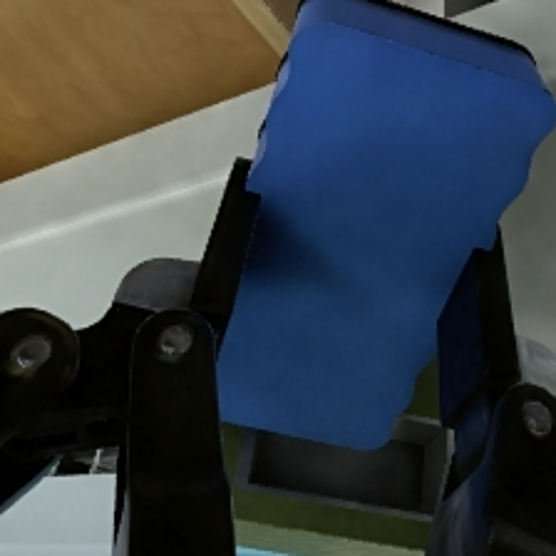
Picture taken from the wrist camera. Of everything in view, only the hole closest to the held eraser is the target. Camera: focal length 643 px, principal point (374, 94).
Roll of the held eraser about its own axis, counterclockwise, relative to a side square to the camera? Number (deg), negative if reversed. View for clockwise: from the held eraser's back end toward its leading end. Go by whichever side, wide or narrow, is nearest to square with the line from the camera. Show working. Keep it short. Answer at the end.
Across its leading end, its midline runs from (199, 378) to (371, 416)
Square to the camera, that would run from (205, 362) to (369, 434)
So it's rolled about 13° counterclockwise
So: +13
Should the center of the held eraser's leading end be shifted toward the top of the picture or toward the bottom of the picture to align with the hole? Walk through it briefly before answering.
Leading end at (287, 398), hole at (353, 453)
Gap along the axis ≈ 7.7 mm
Pushed straight in, it lands at (281, 407)
Its miss has a component of 39.9 px toward the top of the picture
Scale that way ≈ 4.1 px/mm
Offset = 39.9 / 4.1 = 9.7 mm
So: Down
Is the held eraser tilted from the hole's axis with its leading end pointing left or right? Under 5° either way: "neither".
neither
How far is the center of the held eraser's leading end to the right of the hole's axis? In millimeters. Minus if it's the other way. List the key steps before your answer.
Leading end at (287, 398), hole at (353, 453)
Gap along the axis ≈ 7.7 mm
Pushed straight in, it lands at (281, 407)
Its miss has a component of 74.7 px left
Scale that way ≈ 3.68 px/mm
Offset = 74.7 / 3.68 = 20.3 mm
So: -20.3
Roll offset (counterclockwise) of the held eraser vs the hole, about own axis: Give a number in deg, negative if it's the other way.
-1
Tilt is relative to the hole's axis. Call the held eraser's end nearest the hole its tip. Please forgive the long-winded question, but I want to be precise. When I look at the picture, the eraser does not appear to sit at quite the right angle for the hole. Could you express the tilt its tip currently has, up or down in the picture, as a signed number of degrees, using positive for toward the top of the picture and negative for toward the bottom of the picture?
-20°
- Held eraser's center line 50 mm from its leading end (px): (345, 254)
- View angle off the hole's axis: 20°
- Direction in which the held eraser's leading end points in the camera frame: [-0.32, 0.85, 0.42]
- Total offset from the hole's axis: 22.5 mm
